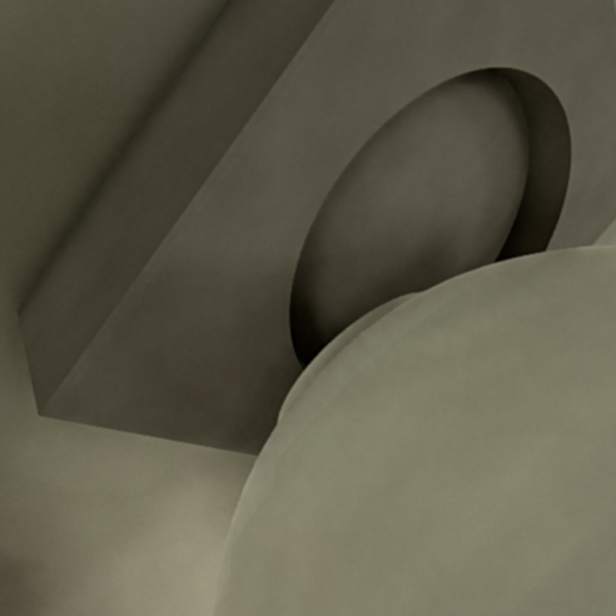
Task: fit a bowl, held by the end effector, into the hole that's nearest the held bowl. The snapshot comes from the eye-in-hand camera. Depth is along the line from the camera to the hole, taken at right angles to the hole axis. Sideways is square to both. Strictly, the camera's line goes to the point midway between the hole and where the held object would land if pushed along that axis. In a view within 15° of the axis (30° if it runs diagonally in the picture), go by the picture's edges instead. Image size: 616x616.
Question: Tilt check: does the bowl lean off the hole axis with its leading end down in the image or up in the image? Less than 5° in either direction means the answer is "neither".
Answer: neither
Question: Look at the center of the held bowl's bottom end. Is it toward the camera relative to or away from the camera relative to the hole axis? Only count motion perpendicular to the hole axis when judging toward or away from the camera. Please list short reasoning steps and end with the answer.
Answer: Leading end at (364, 374), hole at (443, 261)
Gap along the axis ≈ 5.3 mm
Pushed straight in, it lands at (351, 361)
Its miss has a component of 5.6 px toward the camera
Scale that way ≈ 2.44 px/mm
Offset = 5.6 / 2.44 = 2.3 mm
Final answer: toward
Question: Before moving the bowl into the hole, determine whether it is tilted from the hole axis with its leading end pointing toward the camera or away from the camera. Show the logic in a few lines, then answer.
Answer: If it were straight, the bowl would be seen about 58° from end-on
It's seen about 69° from end-on
Its tail end leans 69 - 58 = 11° away from the camera, so its leading end points toward the camera
Final answer: toward
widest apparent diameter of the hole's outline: 379 px
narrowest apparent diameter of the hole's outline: 215 px
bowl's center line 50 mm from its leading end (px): (546, 574)
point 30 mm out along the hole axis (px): (554, 334)
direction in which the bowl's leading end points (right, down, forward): [-0.57, -0.63, 0.53]
